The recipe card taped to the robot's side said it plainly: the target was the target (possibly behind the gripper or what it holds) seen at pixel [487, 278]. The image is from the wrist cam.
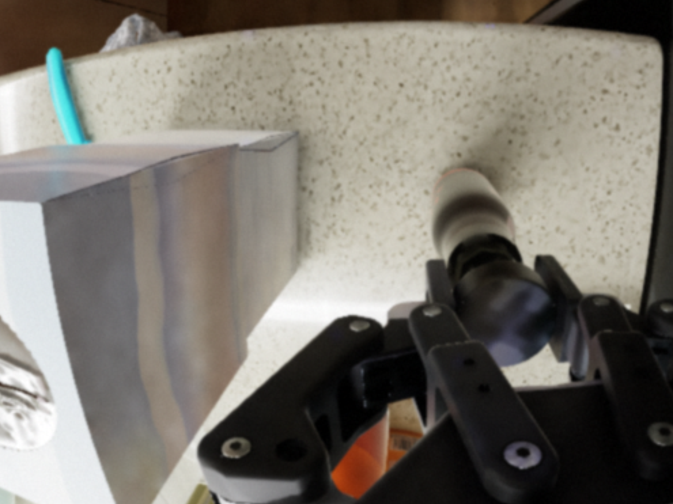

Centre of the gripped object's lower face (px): (498, 305)
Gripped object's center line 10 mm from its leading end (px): (504, 322)
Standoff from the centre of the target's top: 39.8 mm
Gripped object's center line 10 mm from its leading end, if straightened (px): (502, 318)
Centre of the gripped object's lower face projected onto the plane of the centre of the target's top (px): (485, 264)
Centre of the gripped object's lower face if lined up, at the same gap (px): (501, 321)
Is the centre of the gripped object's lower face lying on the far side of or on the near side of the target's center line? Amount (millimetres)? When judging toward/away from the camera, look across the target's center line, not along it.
6.1 mm to the near side
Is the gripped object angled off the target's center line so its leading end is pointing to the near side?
Yes
